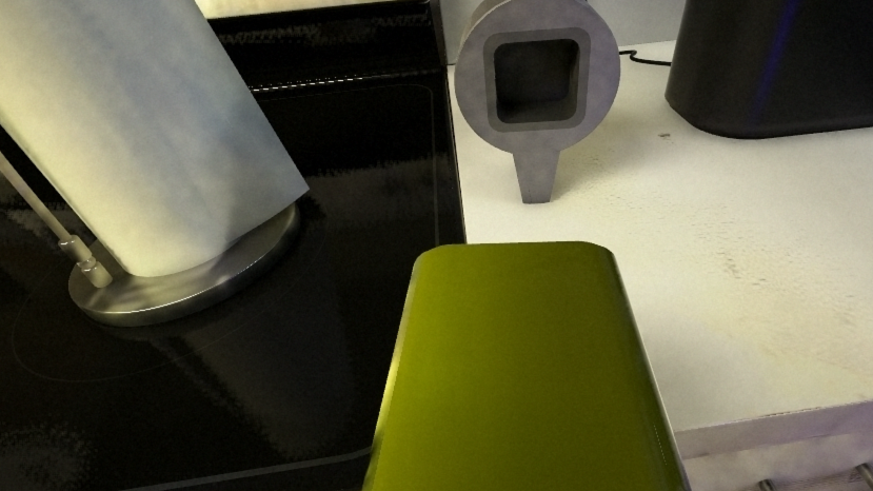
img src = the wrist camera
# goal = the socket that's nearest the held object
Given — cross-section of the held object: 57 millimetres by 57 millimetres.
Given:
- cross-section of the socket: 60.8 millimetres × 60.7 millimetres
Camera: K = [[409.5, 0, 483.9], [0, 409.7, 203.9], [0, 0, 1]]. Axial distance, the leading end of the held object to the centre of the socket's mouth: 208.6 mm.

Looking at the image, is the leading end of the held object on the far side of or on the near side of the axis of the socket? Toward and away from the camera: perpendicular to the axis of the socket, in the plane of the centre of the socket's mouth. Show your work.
Leading end at [514, 303], socket at [536, 83]
Gap along the axis ≈ 208.6 mm
Pushed straight in, it lands at [502, 77]
Its miss has a component of 12.8 px to the near side
Scale that way ≈ 1.34 px/mm
Offset = 12.8 / 1.34 = 9.6 mm
Final answer: near side

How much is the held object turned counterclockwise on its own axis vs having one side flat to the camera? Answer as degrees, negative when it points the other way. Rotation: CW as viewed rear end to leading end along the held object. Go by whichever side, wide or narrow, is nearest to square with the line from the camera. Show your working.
Across its leading end, its midline runs from [430, 305] to [600, 302]
Square to the camera, that would run from [430, 305] to [601, 301]
So it's rolled about 0°
Final answer: 0

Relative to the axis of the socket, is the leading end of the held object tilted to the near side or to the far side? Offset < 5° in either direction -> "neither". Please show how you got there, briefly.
If it were straight, the held object would be seen about 50° from end-on
It's seen about 50° from end-on
Its rear end leans 50 - 50 = 0°
Final answer: neither

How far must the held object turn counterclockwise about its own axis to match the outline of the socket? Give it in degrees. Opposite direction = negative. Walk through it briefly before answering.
Across its leading end, its midline runs from [430, 305] to [600, 302]
Matched to the socket, that would run from [430, 305] to [601, 301]
So it's rolled about 1° clockwise
Final answer: 1

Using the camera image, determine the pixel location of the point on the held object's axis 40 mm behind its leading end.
[520, 436]

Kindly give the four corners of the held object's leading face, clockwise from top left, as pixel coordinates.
[417, 242], [611, 237], [592, 352], [441, 354]

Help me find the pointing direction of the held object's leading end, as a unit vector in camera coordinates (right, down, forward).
[0.03, -0.60, 0.80]

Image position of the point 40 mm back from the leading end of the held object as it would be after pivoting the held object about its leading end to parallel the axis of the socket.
[522, 435]

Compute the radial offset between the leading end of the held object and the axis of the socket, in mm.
25.7 mm

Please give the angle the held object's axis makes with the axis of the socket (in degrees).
1°
